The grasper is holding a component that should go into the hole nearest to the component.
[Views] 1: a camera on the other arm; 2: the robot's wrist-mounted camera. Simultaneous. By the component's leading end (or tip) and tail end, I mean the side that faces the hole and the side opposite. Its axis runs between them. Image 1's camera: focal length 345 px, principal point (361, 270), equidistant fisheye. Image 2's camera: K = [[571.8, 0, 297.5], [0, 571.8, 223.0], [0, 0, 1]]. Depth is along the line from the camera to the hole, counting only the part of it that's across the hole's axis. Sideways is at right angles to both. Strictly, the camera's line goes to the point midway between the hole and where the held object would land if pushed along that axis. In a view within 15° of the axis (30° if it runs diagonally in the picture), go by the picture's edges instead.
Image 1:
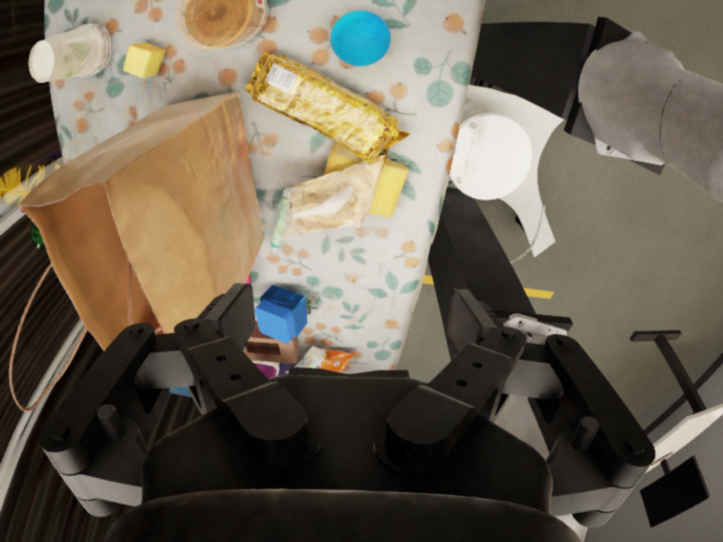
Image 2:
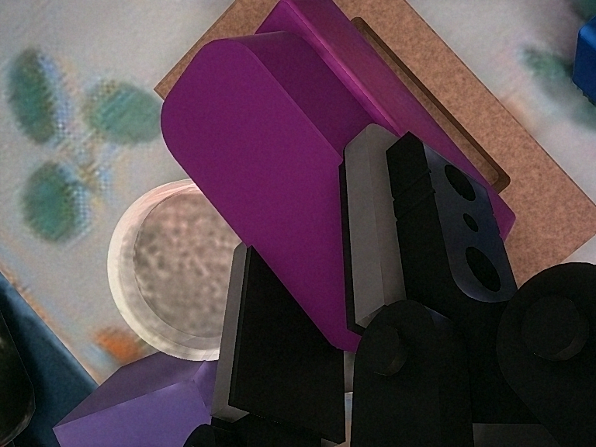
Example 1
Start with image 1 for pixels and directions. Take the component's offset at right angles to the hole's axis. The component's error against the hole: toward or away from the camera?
Away
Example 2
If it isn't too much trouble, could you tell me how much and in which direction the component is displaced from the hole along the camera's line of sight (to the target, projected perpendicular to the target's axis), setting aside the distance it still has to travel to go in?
6 mm away from the camera
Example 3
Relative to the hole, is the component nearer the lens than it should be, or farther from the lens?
Farther
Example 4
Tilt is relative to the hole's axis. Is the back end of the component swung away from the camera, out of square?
Yes
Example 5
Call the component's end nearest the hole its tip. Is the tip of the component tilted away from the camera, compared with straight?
No
